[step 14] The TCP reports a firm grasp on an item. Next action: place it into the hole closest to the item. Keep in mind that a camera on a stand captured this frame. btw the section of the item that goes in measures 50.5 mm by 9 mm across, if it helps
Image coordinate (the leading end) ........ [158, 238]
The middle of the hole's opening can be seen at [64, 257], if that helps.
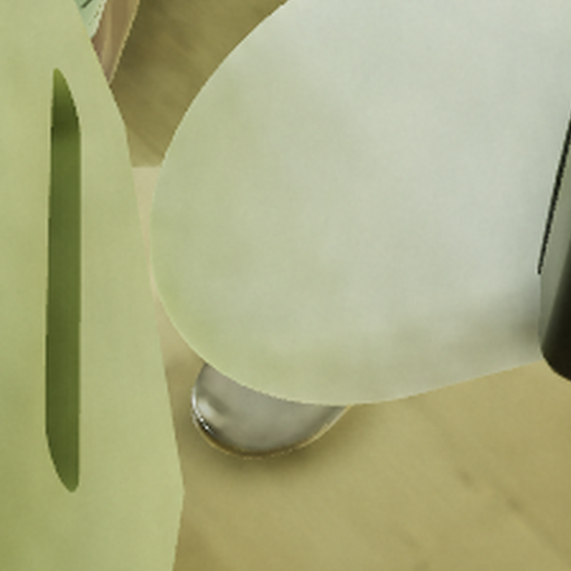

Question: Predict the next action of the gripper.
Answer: Tilt the item's back end 9° down in the image and 19° away from the camera, pivoting on its leading end. Move the item 0.8 mm toward the camera. Then push it straight in.
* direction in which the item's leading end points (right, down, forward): [-0.79, 0.31, 0.53]
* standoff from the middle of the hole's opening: 9.7 mm
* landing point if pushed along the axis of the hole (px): [66, 257]
